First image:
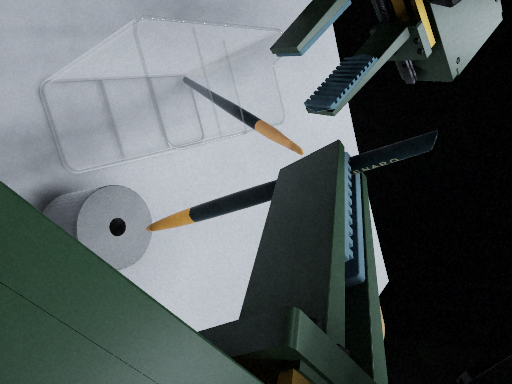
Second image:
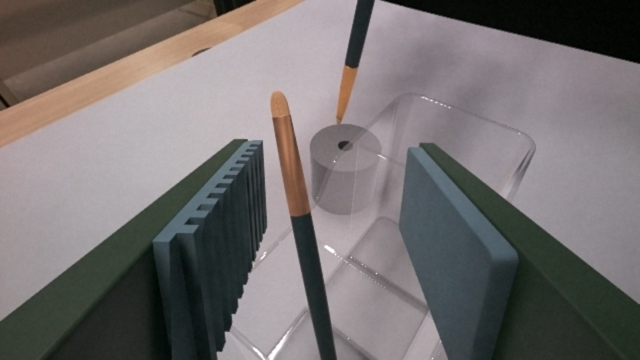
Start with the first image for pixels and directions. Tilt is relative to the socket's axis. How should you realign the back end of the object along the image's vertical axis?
Tilt it down
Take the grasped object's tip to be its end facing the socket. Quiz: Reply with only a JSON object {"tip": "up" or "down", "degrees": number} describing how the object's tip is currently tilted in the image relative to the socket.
{"tip": "down", "degrees": 7.6}
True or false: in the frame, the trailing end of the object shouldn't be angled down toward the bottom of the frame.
False
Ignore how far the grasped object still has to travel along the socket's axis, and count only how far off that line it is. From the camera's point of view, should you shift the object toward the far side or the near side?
The near side
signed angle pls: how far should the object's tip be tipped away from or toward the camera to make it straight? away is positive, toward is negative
-3.1°
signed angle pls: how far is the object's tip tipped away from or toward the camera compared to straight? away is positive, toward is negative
+3.1°
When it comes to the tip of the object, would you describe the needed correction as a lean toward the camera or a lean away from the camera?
Toward
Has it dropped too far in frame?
Yes
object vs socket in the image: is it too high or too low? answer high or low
low
